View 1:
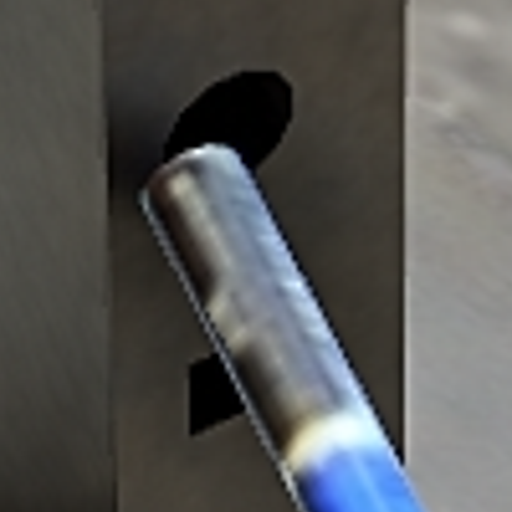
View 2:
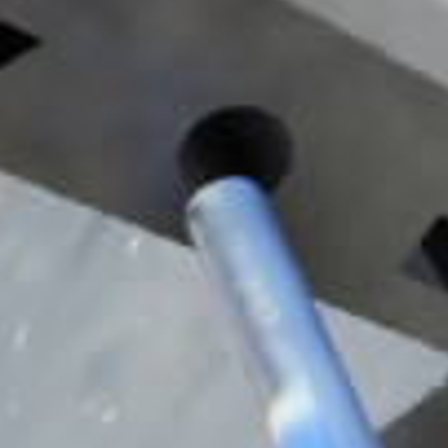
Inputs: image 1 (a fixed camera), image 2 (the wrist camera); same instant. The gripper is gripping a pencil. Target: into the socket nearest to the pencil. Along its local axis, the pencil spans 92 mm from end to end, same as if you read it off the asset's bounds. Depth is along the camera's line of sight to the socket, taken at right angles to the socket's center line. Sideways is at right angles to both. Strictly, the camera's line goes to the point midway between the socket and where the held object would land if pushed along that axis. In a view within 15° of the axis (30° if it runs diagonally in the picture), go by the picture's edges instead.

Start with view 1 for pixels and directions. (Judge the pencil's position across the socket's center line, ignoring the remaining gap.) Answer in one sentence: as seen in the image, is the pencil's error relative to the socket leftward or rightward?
Its error is leftward.
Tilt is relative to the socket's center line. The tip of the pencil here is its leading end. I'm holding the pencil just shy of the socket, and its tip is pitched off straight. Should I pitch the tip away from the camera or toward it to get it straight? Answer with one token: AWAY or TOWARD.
AWAY
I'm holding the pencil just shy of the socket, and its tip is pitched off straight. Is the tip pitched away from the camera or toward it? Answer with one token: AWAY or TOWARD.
TOWARD
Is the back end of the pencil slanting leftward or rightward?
It slants leftward.
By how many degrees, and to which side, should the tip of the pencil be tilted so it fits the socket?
13° to the left
